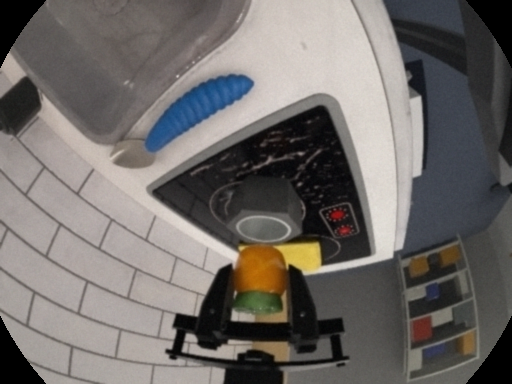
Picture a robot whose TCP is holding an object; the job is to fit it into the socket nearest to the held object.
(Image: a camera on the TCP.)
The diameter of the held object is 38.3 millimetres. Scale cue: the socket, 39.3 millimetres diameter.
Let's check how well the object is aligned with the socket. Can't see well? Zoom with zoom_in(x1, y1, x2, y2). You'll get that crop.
zoom_in(210, 200, 360, 350)
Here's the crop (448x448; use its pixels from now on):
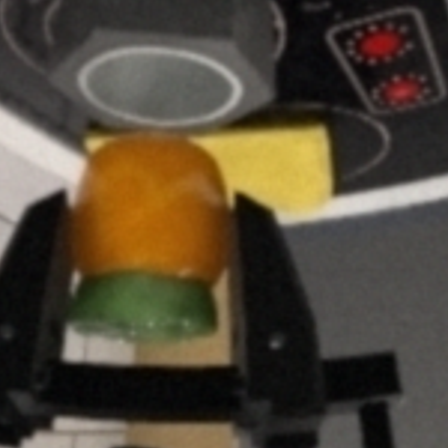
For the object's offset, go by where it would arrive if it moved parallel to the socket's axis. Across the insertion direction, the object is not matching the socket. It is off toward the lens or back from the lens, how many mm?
Back from the lens, 2.9 mm.
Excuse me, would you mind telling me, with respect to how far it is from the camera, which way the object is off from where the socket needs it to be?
Too far from the camera
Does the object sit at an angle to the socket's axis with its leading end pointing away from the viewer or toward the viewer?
Away
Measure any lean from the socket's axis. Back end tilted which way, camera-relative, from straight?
Toward the camera.
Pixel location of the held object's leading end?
(155, 156)
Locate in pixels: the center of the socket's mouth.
(159, 90)
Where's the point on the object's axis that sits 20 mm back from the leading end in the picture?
(150, 229)
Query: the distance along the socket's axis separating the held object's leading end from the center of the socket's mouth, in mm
17.9
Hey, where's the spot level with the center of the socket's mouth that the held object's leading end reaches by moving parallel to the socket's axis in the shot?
(160, 95)
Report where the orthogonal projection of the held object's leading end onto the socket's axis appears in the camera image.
(154, 152)
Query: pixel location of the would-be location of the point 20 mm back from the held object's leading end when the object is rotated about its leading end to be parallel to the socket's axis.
(148, 231)
